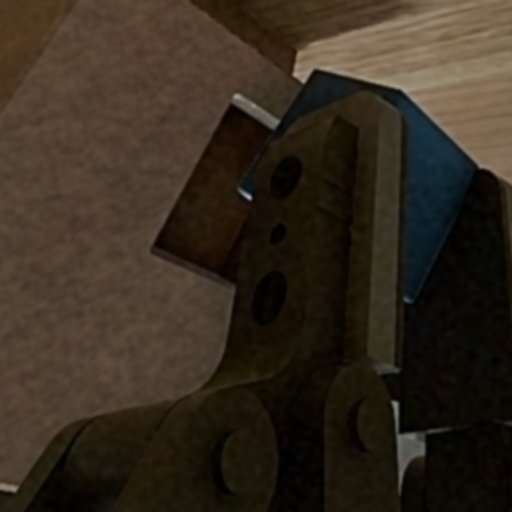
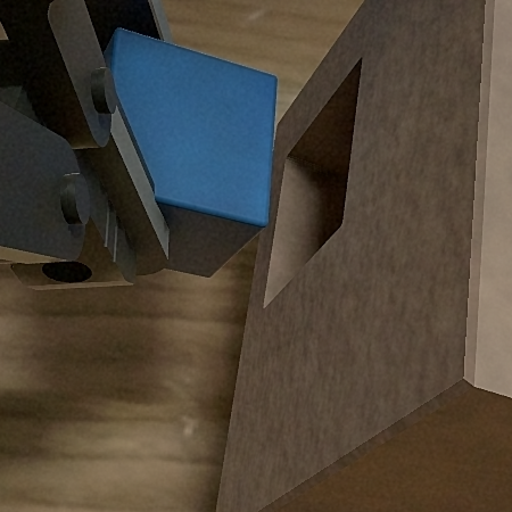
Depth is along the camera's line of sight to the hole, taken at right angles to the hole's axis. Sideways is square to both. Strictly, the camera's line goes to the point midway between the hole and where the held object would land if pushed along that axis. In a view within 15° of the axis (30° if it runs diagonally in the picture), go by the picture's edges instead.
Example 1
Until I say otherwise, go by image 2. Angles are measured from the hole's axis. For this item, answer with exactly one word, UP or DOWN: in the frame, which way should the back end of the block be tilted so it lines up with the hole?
UP

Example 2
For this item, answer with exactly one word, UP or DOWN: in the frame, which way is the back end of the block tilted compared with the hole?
DOWN

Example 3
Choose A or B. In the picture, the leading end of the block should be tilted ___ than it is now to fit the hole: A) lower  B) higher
A

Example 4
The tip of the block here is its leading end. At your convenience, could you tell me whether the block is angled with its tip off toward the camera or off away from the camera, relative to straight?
Away

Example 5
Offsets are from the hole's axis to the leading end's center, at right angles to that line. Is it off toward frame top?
No

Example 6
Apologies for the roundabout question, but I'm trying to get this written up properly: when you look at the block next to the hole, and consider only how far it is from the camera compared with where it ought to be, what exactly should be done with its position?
Move it closer to the camera
